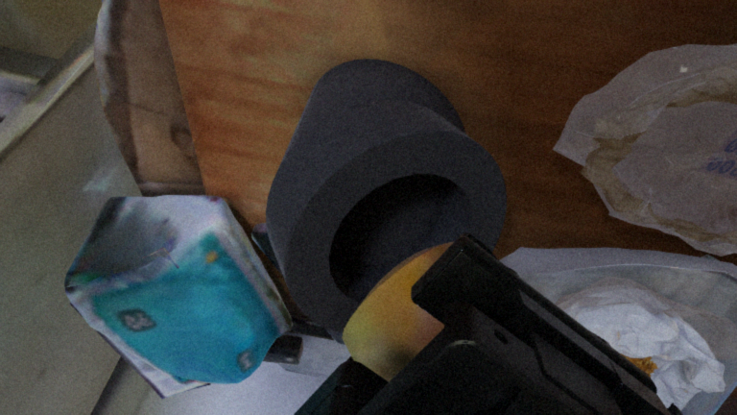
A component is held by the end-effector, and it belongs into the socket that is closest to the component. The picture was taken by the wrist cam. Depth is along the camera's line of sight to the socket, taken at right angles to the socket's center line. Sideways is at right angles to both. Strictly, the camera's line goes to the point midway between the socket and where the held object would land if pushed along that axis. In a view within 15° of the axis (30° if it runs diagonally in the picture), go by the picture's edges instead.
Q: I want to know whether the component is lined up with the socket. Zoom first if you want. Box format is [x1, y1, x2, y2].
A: [270, 75, 610, 415]
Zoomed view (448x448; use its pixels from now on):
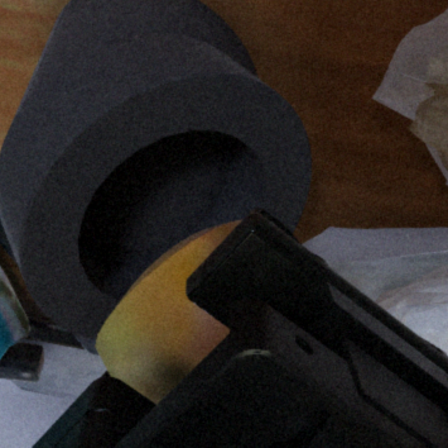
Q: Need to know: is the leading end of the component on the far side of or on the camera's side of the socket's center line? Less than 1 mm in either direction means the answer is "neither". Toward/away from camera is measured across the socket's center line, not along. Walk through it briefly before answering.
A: Leading end at (171,280), socket at (177,223)
Gap along the axis ≈ 10.5 mm
Pushed straight in, it lands at (157,259)
Its miss has a component of 18.1 px away from the camera
Scale that way ≈ 2.16 px/mm
Offset = 18.1 / 2.16 = 8.4 mm
=> far side
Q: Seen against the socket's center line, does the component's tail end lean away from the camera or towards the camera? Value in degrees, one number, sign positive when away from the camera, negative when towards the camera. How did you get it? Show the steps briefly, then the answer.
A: If it were straight, the component would be seen about 49° from end-on
It's seen about 72° from end-on
Its tail end leans 72 - 49 = 23° away from the camera, so its leading end points towards the camera
=> 23
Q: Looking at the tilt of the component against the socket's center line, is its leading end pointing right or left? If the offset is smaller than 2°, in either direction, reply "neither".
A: left
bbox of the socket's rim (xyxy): [77, 130, 267, 303]
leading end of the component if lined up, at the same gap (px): (192,242)
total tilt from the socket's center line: 24°
